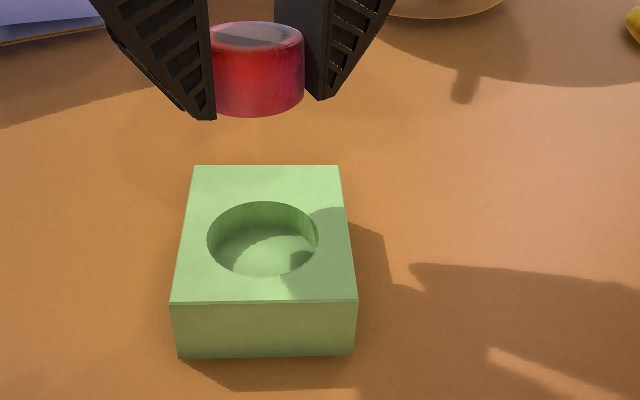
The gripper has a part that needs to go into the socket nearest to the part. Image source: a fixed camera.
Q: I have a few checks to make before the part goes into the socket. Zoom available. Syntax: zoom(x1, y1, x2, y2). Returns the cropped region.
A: zoom(50, 0, 410, 360)
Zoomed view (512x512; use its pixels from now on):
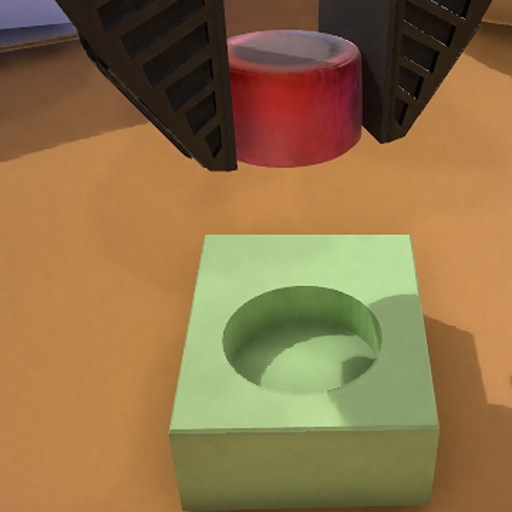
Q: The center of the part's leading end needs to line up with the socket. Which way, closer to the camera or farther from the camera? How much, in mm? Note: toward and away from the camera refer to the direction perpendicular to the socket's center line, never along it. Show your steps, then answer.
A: Lower end at [287, 139], socket at [302, 335]
Gap along the axis ≈ 31.4 mm
Pushed straight in, it lands at [292, 286]
Its miss has a component of 49.0 px farther from the camera
Scale that way ≈ 3.56 px/mm
Offset = 49.0 / 3.56 = 13.8 mm
=> closer, 13.8 mm
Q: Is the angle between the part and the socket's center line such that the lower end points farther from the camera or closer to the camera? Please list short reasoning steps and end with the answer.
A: Lower end at [287, 139]
10 mm back along its center line: [284, 81]
If it were straight, that would be at [285, 83]
The difference has a component of 3.1 px farther from the camera
At about 2.77 px/mm, that's 3.1 / 2.77 = 1.1 mm
Its back end leans asin(1.1 / 10) = 6° that way, so its lower end points closer to the camera
=> closer
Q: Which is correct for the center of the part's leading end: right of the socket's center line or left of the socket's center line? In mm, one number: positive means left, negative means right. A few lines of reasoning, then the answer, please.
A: Lower end at [287, 139], socket at [302, 335]
Gap along the axis ≈ 31.4 mm
Pushed straight in, it lands at [292, 286]
Its miss has a component of 8.8 px left
Scale that way ≈ 5.48 px/mm
Offset = 8.8 / 5.48 = 1.6 mm
=> 1.6
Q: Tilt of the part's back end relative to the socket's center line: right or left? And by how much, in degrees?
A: left, 1 degree
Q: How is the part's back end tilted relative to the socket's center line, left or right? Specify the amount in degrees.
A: left, 1 degree
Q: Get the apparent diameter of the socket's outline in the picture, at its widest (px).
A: 160 px
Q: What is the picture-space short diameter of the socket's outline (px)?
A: 108 px
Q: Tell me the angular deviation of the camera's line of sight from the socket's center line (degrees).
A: 47 degrees
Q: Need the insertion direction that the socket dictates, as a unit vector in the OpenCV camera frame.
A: [-0.04, 0.78, 0.63]
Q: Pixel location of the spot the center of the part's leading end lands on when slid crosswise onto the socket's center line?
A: [299, 184]
